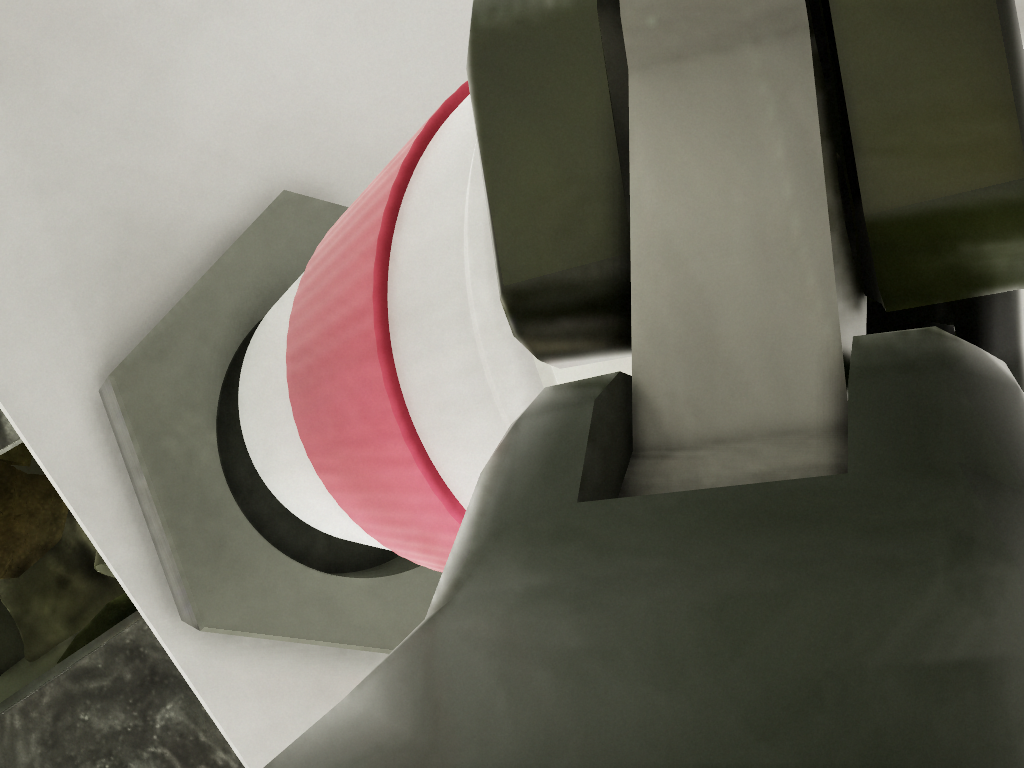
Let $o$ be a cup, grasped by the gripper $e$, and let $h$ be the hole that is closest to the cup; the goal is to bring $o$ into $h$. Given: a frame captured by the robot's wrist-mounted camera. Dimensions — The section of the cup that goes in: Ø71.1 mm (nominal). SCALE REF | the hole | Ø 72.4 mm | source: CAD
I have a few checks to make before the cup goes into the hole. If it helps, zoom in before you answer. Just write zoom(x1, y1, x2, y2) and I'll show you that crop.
zoom(110, 138, 740, 768)
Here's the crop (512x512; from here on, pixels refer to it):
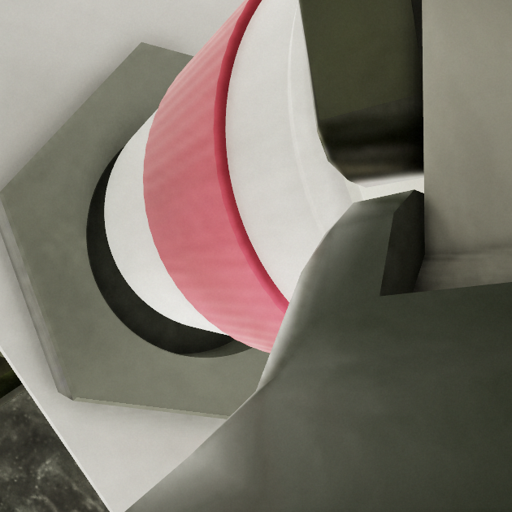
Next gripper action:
Tilt the cup's rear end 3° towards the camera, pivoting on its leading end. Shift the cup 5 mm down in the image and 3 mm towards the camera. Then slide it straight in.
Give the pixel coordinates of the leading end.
(217,214)
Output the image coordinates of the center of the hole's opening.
(210,234)
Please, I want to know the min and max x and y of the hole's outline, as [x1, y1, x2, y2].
[86, 115, 321, 357]
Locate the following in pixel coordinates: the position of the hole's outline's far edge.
(316,202)
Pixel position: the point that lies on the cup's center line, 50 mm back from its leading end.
(285,193)
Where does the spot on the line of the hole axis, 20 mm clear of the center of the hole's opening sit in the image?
(230,229)
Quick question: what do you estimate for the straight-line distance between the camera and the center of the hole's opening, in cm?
27.9 cm
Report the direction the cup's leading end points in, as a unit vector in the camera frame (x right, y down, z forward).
[-0.44, 0.12, 0.89]
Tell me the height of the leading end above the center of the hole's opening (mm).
3 mm
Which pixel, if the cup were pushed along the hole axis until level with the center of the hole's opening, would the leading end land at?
(214,215)
